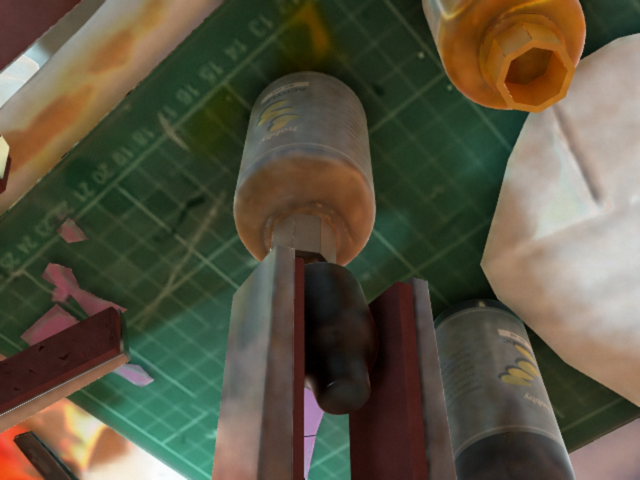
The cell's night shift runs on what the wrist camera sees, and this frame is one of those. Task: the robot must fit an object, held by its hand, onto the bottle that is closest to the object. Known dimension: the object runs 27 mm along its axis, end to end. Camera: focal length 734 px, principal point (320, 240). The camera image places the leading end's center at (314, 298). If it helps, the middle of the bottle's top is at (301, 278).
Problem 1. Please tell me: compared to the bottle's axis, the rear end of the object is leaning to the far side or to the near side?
Far side

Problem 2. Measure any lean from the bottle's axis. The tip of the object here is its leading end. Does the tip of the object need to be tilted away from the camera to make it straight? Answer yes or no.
yes

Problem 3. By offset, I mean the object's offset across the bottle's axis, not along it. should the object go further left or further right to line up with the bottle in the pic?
further left

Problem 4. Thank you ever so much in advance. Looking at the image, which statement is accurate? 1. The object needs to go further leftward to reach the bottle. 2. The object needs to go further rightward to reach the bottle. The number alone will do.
1

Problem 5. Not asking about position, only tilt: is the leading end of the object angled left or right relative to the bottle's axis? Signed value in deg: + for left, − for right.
12

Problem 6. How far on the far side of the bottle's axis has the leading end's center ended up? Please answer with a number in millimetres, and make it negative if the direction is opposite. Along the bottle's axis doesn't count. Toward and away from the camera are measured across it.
1.3

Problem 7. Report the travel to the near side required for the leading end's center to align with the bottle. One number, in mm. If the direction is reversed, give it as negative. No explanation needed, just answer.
1.3

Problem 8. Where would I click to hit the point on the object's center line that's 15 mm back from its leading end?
(330, 350)

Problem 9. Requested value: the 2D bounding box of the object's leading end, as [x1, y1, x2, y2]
[267, 260, 360, 333]

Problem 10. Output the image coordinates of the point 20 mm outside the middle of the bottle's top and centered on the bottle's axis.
(297, 342)

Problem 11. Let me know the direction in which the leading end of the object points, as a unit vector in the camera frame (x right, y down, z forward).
[-0.20, -0.58, 0.79]

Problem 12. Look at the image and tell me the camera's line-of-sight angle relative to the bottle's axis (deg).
36

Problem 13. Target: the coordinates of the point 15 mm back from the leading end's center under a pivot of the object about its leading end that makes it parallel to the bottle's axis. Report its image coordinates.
(313, 348)

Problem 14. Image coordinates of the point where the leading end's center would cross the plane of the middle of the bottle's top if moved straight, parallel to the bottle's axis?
(315, 284)
